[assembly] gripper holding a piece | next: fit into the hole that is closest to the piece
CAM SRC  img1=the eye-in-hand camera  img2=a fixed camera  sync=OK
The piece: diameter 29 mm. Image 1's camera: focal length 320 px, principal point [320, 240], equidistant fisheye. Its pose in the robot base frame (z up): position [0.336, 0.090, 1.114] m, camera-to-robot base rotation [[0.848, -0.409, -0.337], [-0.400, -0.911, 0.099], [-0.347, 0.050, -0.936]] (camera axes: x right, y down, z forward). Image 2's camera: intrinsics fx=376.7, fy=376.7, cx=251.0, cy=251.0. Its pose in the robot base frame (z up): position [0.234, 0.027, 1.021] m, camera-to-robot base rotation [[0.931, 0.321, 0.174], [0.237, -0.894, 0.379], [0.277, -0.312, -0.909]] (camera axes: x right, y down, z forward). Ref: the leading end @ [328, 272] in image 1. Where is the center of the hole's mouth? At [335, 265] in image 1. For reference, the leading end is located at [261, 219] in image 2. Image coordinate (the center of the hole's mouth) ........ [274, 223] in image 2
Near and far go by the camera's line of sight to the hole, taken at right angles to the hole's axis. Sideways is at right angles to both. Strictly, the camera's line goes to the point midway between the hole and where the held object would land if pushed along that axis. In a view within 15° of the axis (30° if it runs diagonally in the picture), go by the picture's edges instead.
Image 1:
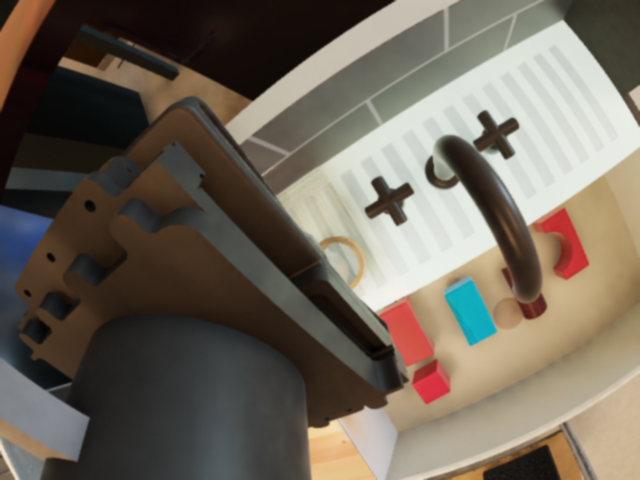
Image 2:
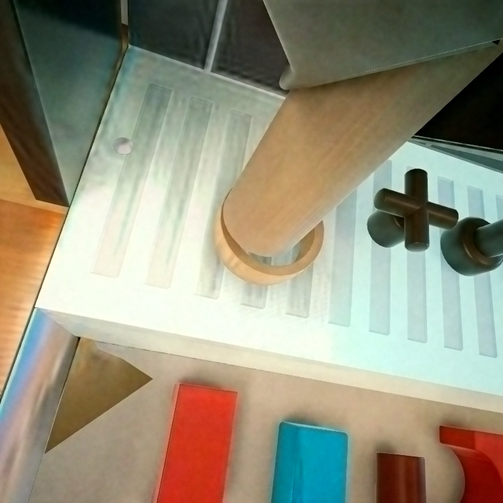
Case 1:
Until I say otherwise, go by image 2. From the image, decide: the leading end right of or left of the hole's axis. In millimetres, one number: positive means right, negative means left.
-6
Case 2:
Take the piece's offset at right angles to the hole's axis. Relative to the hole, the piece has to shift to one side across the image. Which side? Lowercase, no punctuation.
right
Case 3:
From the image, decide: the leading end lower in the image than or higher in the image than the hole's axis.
Lower
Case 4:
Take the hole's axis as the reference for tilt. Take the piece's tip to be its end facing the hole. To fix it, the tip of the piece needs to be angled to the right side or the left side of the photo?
It needs to be angled to the right side.
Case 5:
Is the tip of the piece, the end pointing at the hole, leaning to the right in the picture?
No
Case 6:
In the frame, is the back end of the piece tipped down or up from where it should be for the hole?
up
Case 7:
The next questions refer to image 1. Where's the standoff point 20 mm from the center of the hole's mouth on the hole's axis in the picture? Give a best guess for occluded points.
[326, 269]
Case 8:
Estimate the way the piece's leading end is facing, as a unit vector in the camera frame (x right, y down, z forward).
[0.35, 0.11, 0.93]
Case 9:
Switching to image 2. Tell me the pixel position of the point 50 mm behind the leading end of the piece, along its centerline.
[342, 119]
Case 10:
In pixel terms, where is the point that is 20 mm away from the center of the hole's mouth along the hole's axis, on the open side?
[295, 199]
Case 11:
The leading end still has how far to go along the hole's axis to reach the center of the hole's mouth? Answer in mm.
4 mm
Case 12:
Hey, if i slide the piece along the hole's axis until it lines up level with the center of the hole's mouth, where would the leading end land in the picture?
[258, 223]
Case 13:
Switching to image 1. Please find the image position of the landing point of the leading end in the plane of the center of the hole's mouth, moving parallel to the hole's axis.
[330, 271]
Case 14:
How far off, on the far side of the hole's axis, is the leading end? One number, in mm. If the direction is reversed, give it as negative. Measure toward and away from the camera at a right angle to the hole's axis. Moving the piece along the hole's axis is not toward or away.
+6
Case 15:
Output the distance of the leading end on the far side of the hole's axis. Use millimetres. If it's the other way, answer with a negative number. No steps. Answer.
+6
